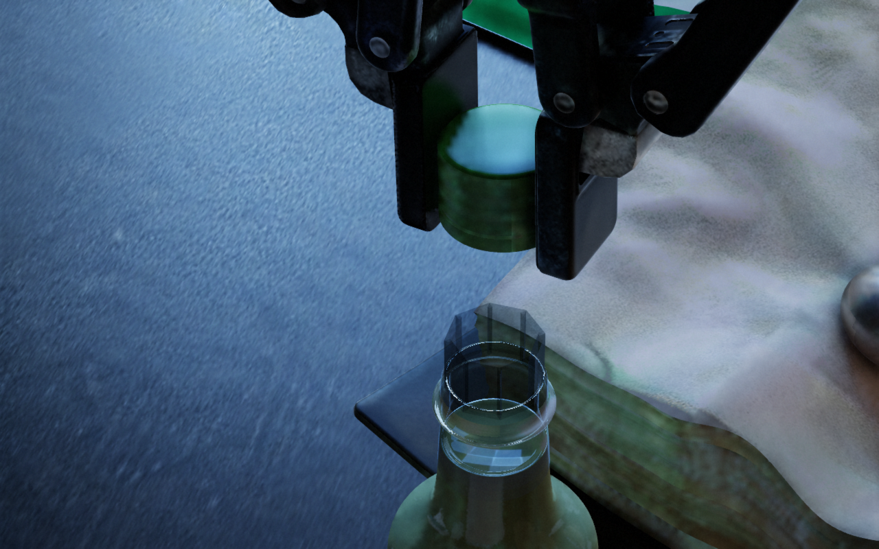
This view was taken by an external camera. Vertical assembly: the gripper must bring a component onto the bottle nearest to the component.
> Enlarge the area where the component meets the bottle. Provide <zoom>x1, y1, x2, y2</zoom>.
<zoom>300, 50, 660, 410</zoom>
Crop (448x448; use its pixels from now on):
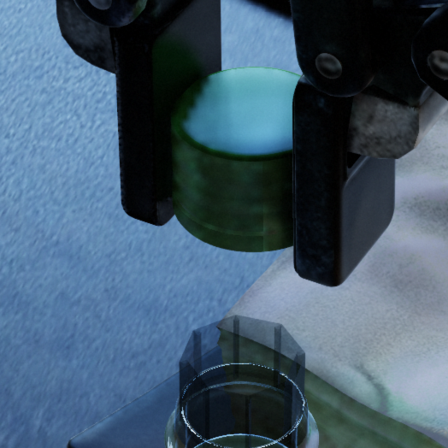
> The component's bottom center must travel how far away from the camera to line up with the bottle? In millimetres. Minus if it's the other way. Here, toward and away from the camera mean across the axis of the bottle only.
-4.0
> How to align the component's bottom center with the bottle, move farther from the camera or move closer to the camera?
closer
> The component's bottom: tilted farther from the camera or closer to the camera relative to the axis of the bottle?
closer
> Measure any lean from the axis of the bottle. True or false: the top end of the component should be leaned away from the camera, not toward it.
False
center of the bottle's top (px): (242, 357)
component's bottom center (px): (254, 203)
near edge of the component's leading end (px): (253, 253)
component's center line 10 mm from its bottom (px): (253, 151)
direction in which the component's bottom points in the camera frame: [0.03, 0.78, 0.62]
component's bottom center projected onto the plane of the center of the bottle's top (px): (252, 340)
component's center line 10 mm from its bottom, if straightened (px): (254, 154)
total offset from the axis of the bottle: 4.3 mm
